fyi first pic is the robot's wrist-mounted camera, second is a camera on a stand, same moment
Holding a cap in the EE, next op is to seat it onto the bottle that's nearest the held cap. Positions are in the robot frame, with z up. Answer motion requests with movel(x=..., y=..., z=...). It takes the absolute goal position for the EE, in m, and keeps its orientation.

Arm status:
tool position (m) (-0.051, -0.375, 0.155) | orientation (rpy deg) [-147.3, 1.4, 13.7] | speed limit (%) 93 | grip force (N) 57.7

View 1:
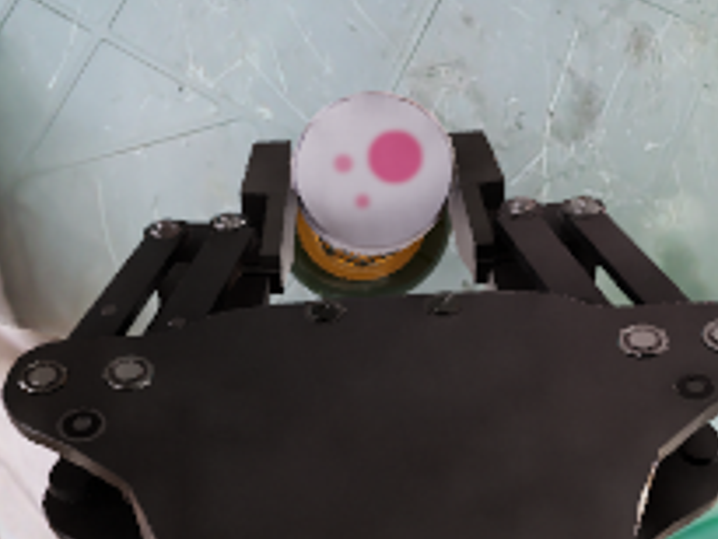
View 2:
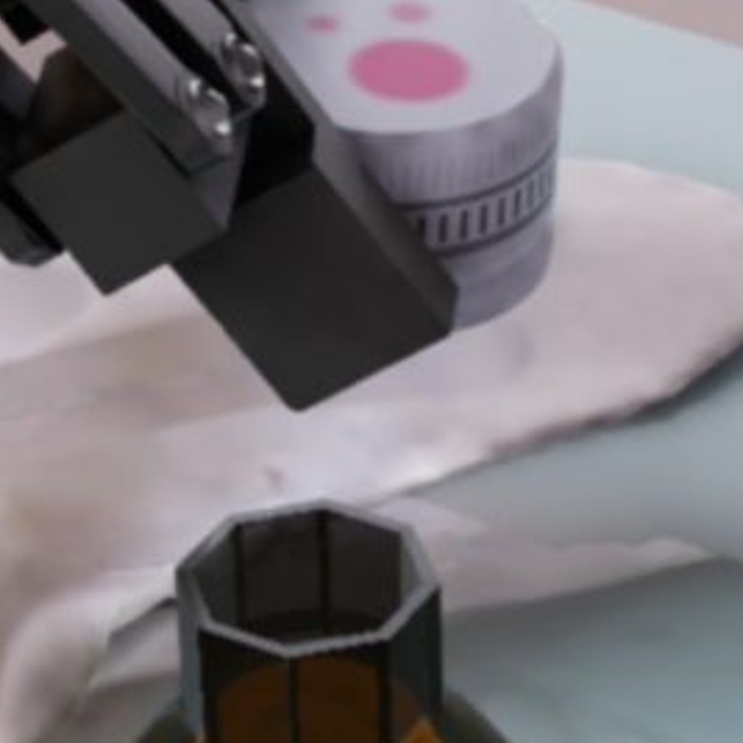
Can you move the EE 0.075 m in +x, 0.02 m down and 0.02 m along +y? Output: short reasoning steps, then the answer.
Now at (-0.051, -0.375, 0.155)
Move by (0.075, 0.020, -0.020)
x: -0.051 + 0.075 = 0.024
y: -0.375 + 0.020 = -0.355
z: 0.155 - 0.020 = 0.135
Final answer: movel(x=0.024, y=-0.355, z=0.135)
